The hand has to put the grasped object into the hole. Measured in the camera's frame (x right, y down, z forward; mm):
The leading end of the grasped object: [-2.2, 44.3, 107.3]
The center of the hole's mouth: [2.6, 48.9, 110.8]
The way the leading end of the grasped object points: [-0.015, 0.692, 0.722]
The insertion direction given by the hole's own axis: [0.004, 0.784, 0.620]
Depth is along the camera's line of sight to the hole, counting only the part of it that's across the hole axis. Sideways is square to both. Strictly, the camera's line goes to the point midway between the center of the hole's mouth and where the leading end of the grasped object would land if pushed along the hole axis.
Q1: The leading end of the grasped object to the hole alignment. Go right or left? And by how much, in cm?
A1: Right, 0.5 cm
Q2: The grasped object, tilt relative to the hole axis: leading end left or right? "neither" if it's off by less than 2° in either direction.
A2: neither
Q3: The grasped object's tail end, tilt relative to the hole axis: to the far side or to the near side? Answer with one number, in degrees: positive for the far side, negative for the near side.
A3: -8
